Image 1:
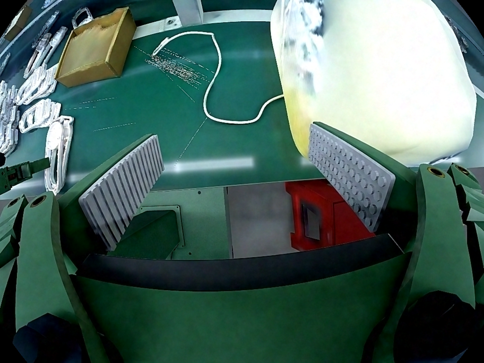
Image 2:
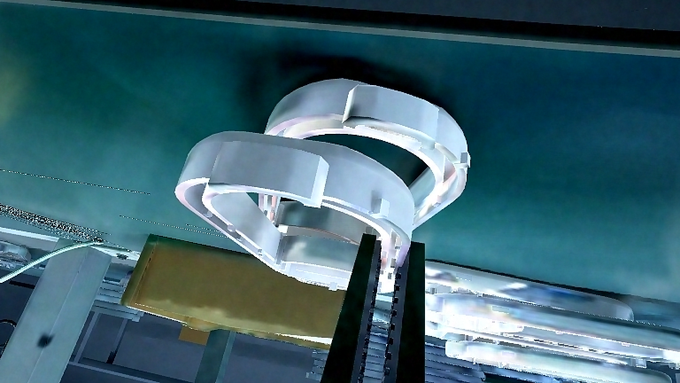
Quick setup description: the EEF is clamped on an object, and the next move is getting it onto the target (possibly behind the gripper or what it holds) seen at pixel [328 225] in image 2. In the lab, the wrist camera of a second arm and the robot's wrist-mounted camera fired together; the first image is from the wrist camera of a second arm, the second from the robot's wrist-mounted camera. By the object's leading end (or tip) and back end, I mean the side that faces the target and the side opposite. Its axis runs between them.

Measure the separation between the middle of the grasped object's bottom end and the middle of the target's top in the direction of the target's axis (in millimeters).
5.4

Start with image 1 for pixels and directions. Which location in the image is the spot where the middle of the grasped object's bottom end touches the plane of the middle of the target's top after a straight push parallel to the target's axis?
(57, 157)

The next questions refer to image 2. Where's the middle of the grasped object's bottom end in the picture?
(325, 228)

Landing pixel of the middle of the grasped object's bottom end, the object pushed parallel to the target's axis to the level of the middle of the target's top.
(328, 216)

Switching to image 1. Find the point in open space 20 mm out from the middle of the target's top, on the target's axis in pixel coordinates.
(51, 151)

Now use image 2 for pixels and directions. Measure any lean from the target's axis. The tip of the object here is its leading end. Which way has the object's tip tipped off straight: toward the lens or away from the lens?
Toward the lens, by 4°.

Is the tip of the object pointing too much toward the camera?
Yes

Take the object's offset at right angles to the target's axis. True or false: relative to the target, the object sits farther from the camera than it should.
False

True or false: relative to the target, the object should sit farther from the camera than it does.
True

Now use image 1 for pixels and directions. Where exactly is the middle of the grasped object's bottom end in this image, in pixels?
(56, 157)

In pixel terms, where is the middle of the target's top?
(57, 152)

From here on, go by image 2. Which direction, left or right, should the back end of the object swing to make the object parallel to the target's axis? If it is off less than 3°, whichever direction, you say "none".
none

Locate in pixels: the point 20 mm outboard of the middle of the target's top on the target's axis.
(319, 269)

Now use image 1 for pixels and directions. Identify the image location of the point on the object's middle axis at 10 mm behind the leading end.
(52, 156)

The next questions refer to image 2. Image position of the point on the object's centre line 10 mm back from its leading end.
(320, 252)

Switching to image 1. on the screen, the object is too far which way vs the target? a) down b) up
a

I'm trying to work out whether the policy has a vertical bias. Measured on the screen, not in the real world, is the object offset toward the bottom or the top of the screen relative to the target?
Bottom
